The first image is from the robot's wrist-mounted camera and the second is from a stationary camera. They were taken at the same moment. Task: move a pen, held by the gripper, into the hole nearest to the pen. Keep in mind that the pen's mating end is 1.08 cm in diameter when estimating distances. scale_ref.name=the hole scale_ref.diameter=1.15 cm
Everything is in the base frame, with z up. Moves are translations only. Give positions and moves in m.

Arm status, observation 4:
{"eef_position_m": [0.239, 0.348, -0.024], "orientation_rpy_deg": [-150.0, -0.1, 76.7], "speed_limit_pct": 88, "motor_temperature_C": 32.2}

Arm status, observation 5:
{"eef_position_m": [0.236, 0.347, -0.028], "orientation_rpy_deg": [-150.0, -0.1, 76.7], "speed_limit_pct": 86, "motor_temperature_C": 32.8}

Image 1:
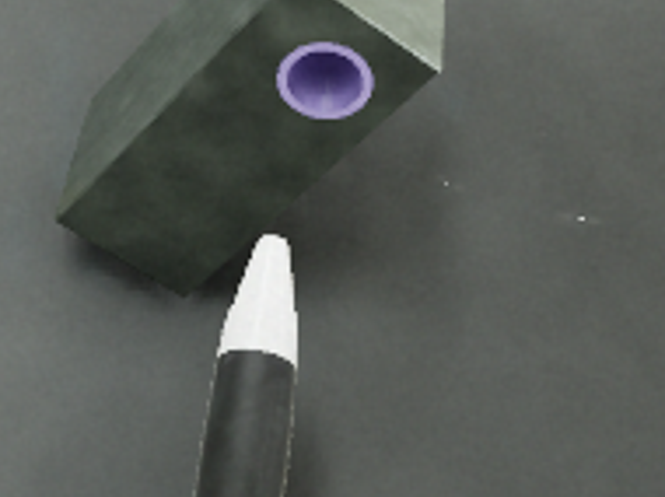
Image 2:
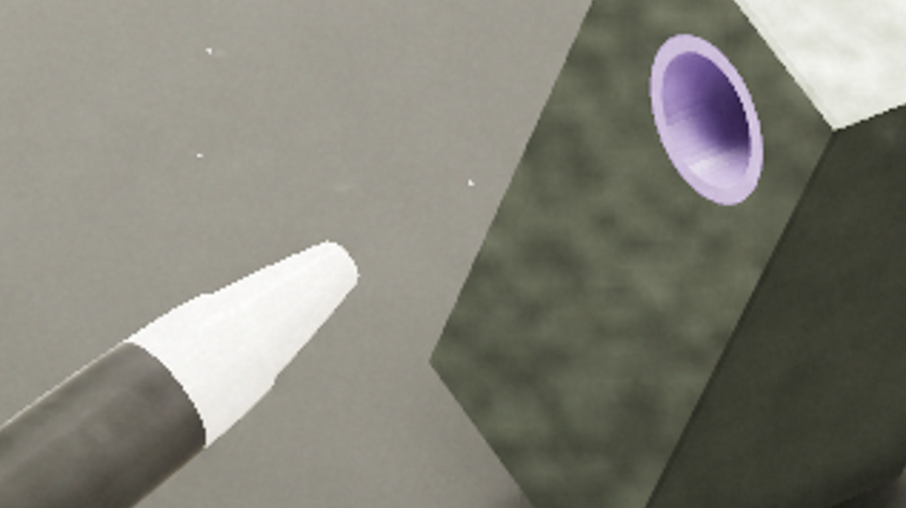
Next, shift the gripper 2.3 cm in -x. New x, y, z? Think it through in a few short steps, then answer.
Now at [0.236, 0.347, -0.028]
Move by [-0.023, 0.000, 0.000]
x: 0.236 - 0.023 = 0.213
y: 0.347 + 0.000 = 0.347
z: -0.028 + 0.000 = -0.028
=> [0.213, 0.347, -0.028]

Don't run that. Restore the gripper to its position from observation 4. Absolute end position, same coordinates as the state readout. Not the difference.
[0.239, 0.348, -0.024]
